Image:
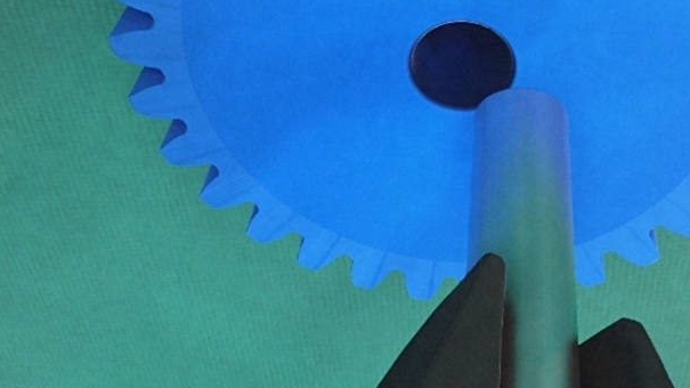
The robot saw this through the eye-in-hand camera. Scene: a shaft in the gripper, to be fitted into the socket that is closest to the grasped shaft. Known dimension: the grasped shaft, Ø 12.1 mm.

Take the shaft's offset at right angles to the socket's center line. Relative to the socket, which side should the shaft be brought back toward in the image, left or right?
Left
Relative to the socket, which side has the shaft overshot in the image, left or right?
Right
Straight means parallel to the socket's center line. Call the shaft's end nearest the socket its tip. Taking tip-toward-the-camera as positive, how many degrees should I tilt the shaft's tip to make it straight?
-9.5 degrees
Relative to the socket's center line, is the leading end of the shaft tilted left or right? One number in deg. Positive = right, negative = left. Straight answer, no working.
0.3
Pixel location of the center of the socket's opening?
[462, 67]
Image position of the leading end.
[520, 119]
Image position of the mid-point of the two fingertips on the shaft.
[518, 364]
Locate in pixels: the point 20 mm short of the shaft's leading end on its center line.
[520, 248]
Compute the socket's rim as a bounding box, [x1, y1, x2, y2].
[411, 24, 512, 108]
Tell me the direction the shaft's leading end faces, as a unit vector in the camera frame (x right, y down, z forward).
[0.05, -0.76, 0.65]
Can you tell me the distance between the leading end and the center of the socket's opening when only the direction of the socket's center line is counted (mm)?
11
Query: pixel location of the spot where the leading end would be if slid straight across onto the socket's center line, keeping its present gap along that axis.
[458, 118]
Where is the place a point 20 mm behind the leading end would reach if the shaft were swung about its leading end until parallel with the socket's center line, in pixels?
[522, 228]
